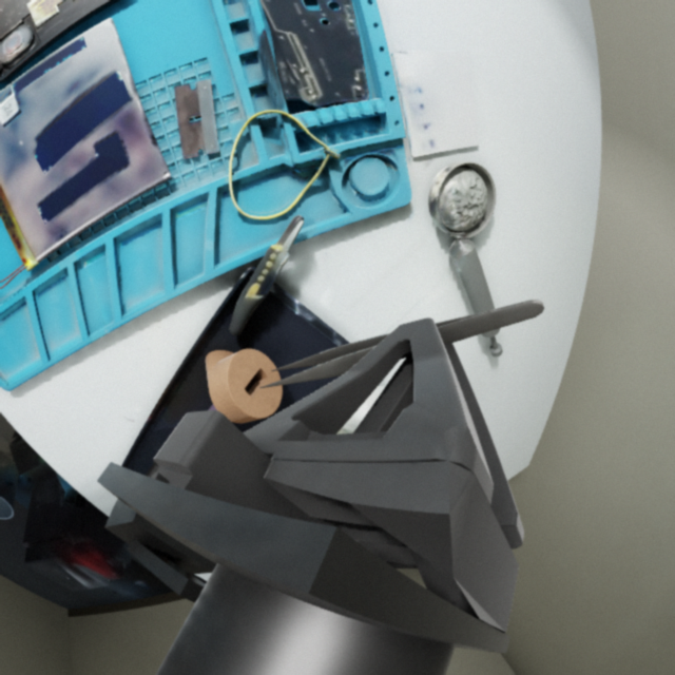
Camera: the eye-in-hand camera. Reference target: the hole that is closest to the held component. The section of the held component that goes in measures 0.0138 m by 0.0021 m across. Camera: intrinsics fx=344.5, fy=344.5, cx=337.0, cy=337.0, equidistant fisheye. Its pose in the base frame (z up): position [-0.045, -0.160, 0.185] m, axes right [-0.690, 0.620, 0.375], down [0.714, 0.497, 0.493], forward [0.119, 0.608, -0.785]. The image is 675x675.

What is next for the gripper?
Swing the held component's tail end 4° toward the top of the picture, pivoting on its leading end. Twist it 3° clockwise, as seen from its tail end. Move the held component 3.8 mm away from the viewer. Then slide it straight in.
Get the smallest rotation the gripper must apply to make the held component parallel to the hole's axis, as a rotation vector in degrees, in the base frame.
[1, -4, 2]
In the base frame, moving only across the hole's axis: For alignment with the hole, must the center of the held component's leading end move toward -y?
No
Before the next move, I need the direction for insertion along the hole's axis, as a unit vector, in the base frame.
[0.83, 0.00, -0.56]
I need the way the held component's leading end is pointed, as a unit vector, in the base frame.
[0.79, -0.03, -0.61]
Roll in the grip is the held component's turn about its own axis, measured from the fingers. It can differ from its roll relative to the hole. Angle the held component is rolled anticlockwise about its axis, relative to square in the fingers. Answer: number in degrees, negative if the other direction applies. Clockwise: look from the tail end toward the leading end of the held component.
-3
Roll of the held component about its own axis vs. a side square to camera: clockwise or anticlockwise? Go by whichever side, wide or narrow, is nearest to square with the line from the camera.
Anticlockwise
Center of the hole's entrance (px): [256, 382]
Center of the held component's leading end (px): [265, 379]
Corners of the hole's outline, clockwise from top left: [260, 367], [268, 377], [252, 398], [244, 388]
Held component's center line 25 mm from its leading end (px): [300, 370]
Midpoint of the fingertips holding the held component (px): [425, 332]
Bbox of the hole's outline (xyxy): [244, 367, 268, 398]
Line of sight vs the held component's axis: 43°
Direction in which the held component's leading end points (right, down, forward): [-0.80, 0.24, 0.56]
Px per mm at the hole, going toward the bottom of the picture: 1.8
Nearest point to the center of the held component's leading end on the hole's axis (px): [270, 377]
